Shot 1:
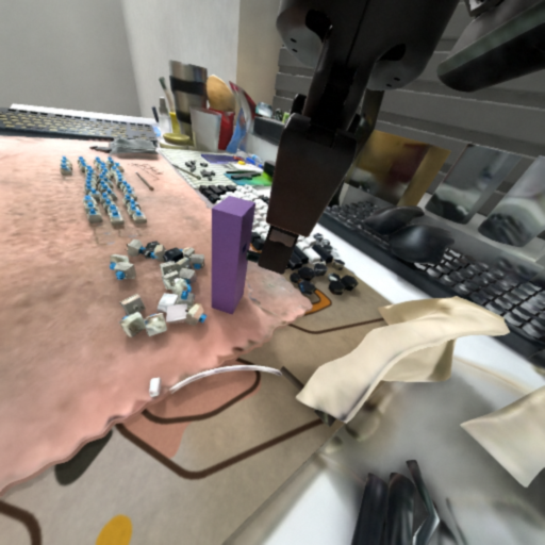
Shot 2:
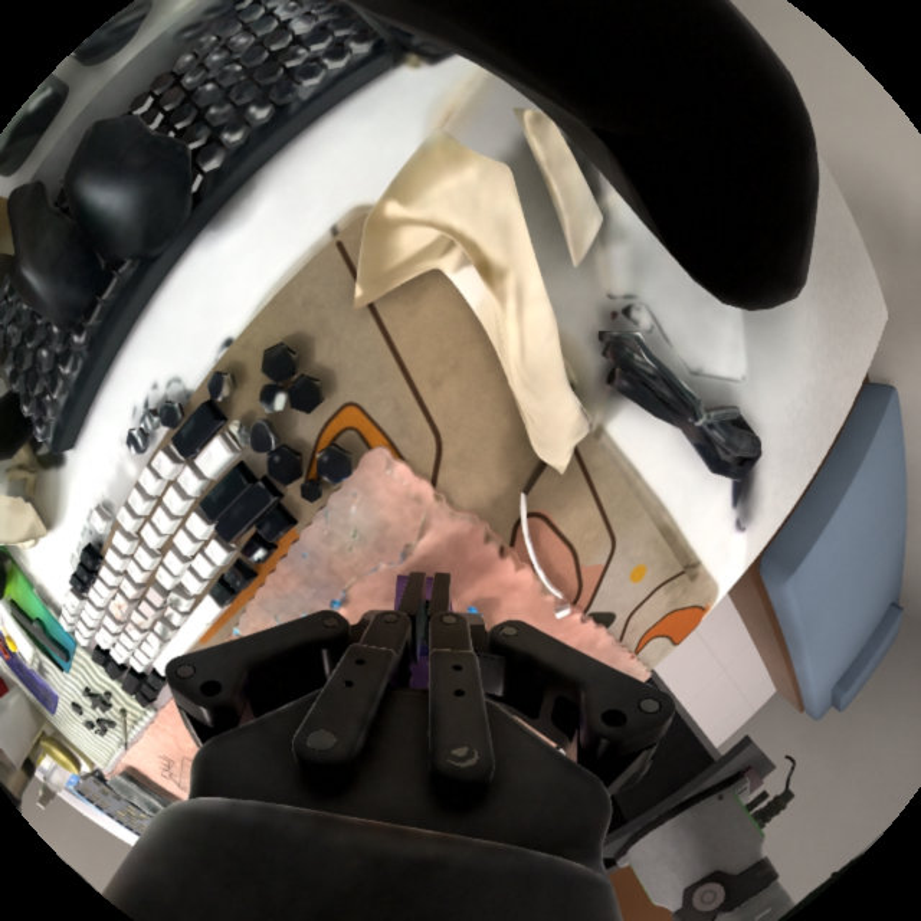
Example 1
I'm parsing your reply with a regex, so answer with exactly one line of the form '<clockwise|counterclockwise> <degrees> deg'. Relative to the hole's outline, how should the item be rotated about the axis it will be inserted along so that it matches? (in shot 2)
counterclockwise 9.9 deg

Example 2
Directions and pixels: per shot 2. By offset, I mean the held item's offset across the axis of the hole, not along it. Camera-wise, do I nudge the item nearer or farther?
nearer
